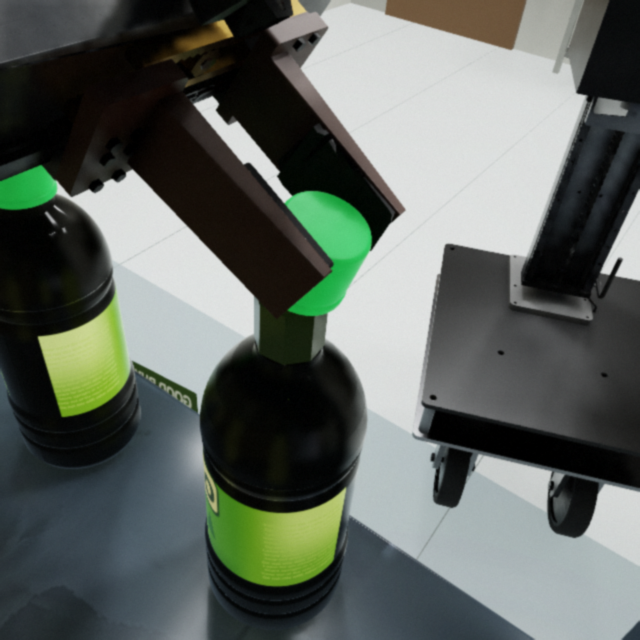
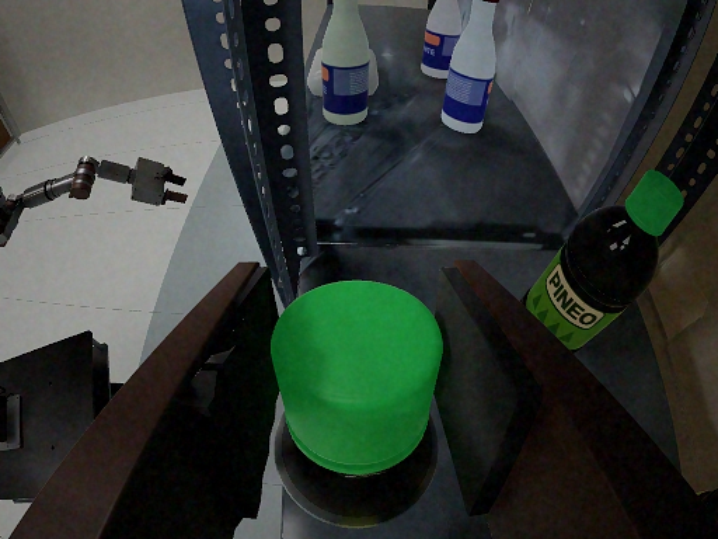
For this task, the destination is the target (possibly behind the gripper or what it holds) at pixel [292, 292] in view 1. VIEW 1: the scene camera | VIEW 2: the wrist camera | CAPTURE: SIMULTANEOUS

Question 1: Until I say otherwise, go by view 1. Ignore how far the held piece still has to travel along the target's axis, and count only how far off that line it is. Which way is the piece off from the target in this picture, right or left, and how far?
Right, 2.4 mm

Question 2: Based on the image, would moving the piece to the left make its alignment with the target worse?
No

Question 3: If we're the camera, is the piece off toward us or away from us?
toward us

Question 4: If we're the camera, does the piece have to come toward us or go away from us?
away from us

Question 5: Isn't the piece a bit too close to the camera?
Yes

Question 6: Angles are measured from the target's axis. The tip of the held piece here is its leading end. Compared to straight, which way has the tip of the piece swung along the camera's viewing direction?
Away from the camera

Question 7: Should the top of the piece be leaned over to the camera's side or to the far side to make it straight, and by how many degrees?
To the far side, 10 degrees.

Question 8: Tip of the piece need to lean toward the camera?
Yes

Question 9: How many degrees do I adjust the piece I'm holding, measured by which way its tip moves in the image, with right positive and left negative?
16°

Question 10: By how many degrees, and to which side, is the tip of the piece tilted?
16° to the left

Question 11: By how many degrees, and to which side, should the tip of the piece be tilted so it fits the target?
16° to the right
